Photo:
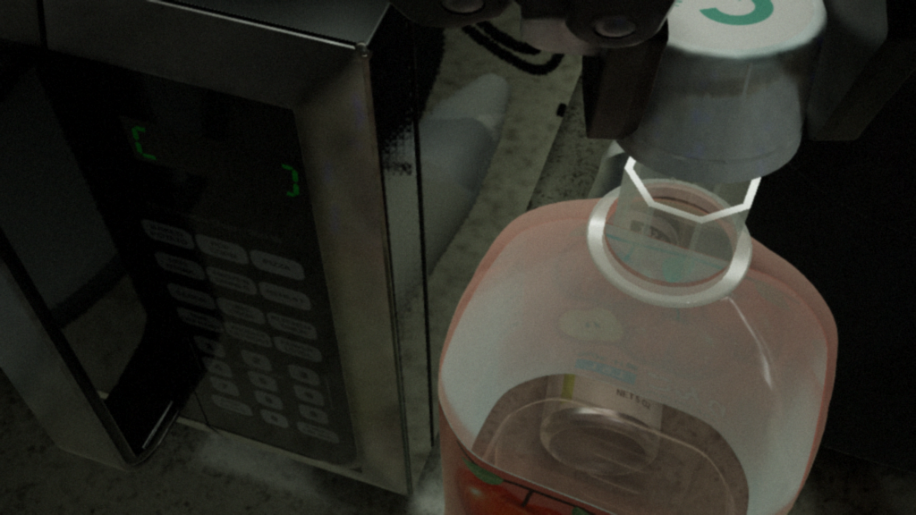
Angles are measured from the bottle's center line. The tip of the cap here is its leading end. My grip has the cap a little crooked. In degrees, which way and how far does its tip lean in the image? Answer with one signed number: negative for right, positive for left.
-5°

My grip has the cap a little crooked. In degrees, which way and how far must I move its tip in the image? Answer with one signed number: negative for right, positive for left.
5°

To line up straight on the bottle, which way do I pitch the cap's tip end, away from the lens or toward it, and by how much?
Away from the lens, 8°

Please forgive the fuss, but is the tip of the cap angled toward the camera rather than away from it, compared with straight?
Yes

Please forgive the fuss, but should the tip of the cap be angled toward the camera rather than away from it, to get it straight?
No

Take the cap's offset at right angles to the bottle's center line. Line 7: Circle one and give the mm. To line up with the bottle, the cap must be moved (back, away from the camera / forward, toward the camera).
Back, away from the camera, 6 mm
